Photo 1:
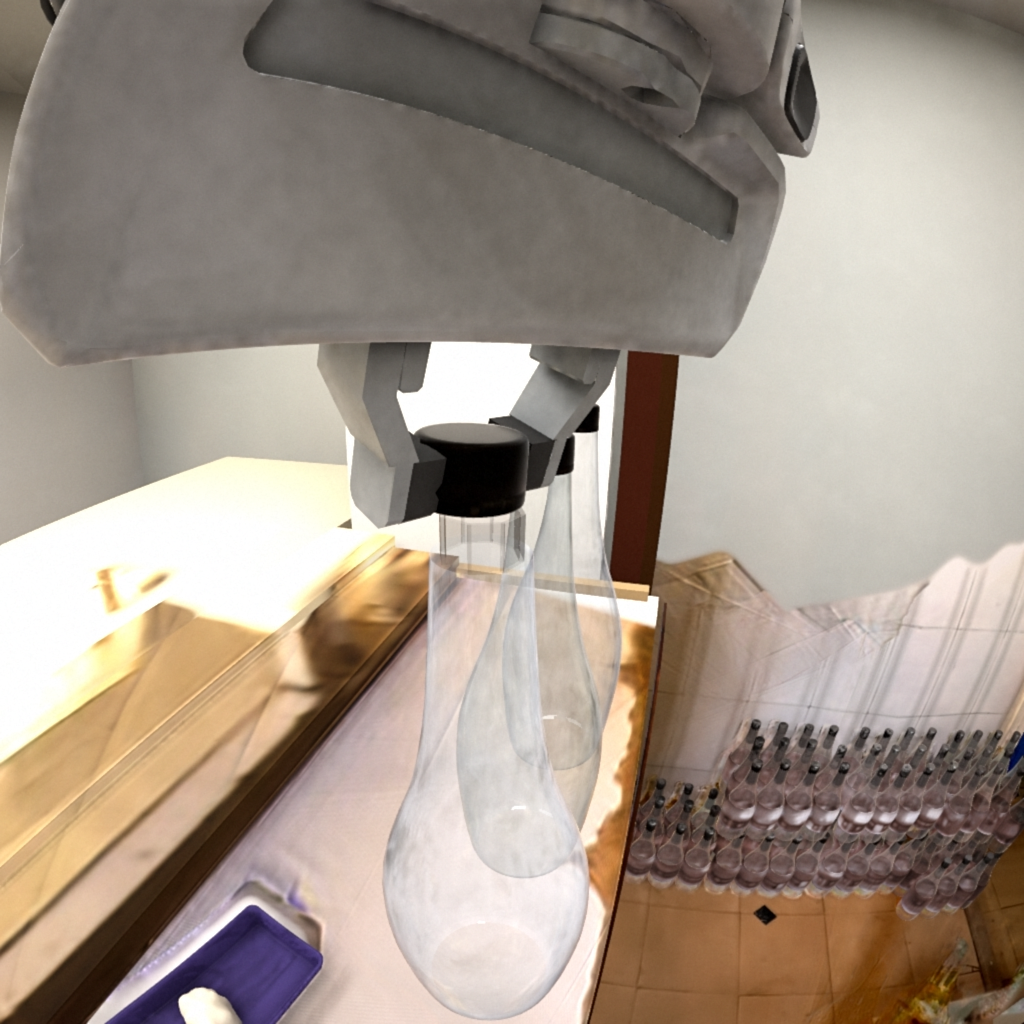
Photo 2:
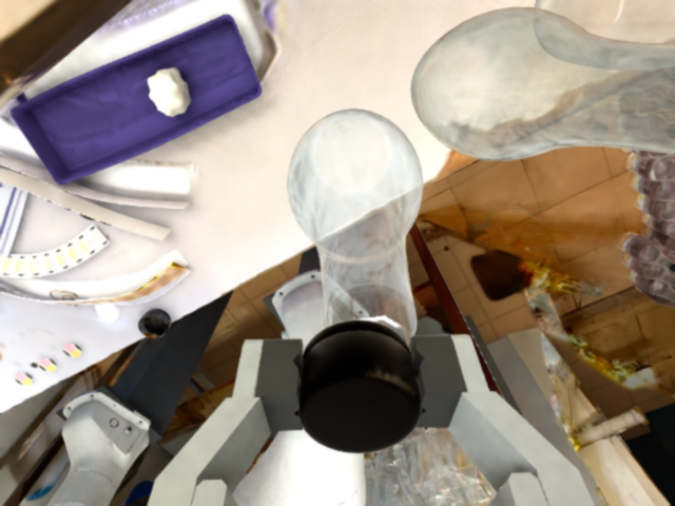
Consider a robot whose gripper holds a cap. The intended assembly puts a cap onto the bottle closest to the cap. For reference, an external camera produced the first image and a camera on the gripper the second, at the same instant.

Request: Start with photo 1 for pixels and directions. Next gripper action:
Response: Swing the cap's tail end 2 degrees left, pivoting on its leading end. Shift the cap 3.5 mm right and 3.5 mm away from the camera. Then push it straight on.
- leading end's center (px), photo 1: x=468, y=497
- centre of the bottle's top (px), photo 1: x=481, y=510
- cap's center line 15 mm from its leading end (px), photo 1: x=470, y=442
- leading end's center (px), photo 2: x=356, y=362
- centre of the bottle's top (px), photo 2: x=373, y=350
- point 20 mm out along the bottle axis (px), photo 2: x=379, y=405
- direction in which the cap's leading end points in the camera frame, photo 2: [-0.01, -0.47, 0.88]
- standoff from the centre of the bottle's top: 4.6 mm
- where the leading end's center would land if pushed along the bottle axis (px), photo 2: x=355, y=351
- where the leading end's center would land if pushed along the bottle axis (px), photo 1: x=468, y=514
